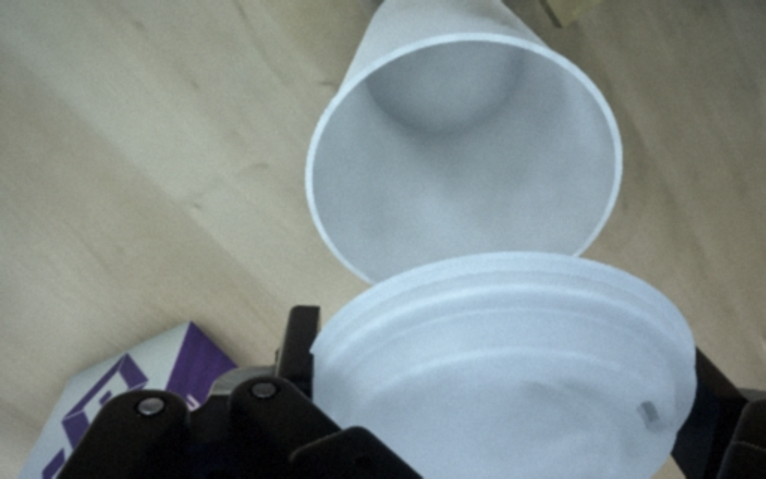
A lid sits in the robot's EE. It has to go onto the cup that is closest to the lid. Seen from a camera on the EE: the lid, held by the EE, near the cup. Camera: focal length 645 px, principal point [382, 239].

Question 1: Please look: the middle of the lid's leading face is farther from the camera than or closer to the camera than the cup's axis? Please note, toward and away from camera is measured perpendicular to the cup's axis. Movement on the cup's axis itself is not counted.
farther
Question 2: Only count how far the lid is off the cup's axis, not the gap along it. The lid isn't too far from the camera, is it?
Yes, it is.
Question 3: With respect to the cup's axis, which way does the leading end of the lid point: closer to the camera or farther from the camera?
closer
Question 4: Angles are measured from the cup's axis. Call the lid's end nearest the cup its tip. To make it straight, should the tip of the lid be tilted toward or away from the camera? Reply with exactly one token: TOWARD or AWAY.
AWAY
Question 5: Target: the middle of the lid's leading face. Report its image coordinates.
[494, 389]
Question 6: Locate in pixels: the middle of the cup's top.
[461, 188]
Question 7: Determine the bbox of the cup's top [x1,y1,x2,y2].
[305, 32, 622, 306]
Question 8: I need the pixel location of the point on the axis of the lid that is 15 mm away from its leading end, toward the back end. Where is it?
[503, 452]
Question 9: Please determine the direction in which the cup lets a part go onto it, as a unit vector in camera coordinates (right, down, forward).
[0.01, -0.58, 0.81]
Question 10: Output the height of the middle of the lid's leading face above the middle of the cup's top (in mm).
39 mm
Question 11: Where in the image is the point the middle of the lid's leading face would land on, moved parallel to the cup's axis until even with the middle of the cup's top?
[476, 275]
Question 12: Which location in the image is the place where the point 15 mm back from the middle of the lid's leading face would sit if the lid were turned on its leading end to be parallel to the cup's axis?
[504, 447]
